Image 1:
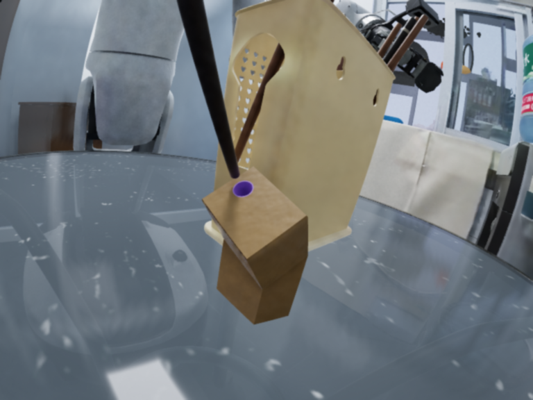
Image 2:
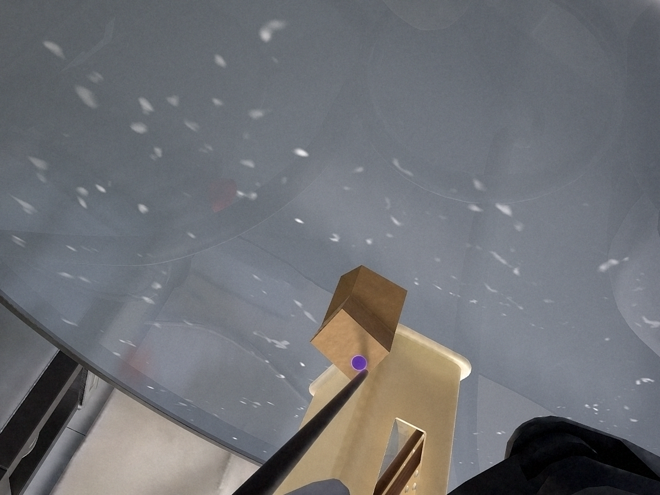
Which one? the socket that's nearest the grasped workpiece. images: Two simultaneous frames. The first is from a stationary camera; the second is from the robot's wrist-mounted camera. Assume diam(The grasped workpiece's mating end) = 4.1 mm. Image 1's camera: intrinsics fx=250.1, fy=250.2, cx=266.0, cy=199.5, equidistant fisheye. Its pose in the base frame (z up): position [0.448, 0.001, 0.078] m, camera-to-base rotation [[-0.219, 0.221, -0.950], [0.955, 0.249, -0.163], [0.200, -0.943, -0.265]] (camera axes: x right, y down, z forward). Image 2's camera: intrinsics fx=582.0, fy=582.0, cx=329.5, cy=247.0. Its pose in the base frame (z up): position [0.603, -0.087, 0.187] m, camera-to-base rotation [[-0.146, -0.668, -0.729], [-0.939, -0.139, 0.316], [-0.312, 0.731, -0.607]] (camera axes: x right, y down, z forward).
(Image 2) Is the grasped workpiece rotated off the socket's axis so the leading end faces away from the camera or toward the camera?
away
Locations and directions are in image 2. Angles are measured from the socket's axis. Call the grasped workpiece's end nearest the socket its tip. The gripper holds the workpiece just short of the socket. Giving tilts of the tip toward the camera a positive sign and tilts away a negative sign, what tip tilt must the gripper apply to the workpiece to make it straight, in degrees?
+3.8°
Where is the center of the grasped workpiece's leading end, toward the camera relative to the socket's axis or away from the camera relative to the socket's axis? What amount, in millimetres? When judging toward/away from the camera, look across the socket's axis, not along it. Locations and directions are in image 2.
away, 2.2 mm
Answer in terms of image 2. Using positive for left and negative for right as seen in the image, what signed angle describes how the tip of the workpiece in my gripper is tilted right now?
-7.3°
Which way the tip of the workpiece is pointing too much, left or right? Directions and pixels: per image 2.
It points too much to the right.
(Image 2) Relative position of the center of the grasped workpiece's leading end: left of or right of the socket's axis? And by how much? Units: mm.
right, 4.3 mm
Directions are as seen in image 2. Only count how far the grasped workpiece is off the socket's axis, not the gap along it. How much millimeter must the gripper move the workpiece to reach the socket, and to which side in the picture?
4.3 mm to the left
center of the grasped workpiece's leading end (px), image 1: (235, 175)
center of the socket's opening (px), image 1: (243, 188)
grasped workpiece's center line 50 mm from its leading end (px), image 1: (200, 42)
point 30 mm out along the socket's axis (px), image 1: (220, 117)
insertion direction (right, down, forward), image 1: [0.14, 0.60, 0.79]
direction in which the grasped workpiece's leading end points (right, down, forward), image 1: [0.06, 0.51, 0.86]
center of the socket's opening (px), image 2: (359, 362)
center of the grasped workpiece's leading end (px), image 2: (365, 372)
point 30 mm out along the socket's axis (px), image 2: (349, 386)
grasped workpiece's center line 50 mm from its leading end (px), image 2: (336, 404)
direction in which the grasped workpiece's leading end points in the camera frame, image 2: [0.28, -0.03, 0.96]
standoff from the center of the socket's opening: 2.7 mm
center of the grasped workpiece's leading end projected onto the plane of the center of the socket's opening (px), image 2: (365, 370)
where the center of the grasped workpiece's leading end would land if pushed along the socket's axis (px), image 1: (237, 180)
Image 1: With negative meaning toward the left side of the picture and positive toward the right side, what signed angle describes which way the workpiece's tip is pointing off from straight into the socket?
-2.0°
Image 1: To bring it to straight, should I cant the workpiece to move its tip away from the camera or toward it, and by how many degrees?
Tip toward the camera, 8.0°
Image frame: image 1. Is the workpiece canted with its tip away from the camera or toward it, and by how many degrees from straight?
Tip away from the camera, 8.0°
